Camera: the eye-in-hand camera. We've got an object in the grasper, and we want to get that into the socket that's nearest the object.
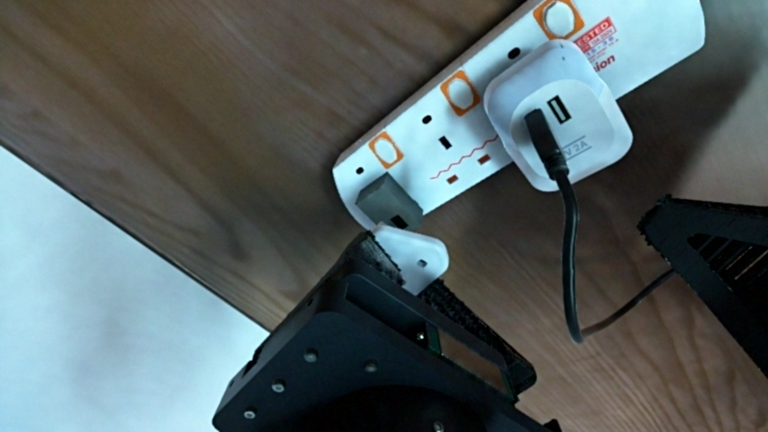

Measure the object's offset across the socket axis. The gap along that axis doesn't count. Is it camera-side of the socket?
Yes.

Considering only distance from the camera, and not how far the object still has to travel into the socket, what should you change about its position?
Move it farther from the camera

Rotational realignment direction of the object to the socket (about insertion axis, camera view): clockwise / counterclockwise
clockwise

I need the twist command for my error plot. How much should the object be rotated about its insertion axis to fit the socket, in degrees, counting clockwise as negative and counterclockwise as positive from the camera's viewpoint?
-15°

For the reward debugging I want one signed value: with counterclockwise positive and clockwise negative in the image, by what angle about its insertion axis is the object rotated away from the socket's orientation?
15°

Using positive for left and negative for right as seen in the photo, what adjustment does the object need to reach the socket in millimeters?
-8.1 mm

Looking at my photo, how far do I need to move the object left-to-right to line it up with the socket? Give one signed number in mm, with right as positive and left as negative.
+8.1 mm
